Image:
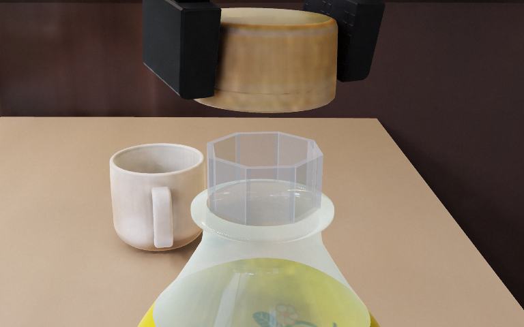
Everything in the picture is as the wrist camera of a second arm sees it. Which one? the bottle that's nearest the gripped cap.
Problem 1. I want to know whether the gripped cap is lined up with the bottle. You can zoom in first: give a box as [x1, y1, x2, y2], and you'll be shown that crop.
[150, 0, 380, 230]
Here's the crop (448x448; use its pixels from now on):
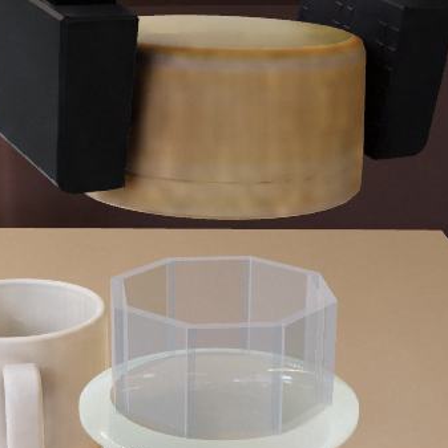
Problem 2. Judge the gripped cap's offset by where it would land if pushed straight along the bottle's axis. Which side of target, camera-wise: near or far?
Far.
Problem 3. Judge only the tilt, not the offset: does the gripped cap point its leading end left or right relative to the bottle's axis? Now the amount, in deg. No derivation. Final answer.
left, 1°
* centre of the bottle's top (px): [221, 288]
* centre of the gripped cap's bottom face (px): [215, 182]
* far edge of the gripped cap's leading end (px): [216, 151]
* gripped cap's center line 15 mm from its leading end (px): [220, 42]
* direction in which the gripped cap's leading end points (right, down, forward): [-0.03, 0.94, 0.34]
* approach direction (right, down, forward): [-0.02, 0.94, 0.35]
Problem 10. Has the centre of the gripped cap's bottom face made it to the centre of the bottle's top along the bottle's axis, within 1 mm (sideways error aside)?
no
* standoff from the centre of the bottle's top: 11.7 mm
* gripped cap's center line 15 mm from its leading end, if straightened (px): [217, 42]
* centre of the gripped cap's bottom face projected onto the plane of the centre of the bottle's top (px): [213, 283]
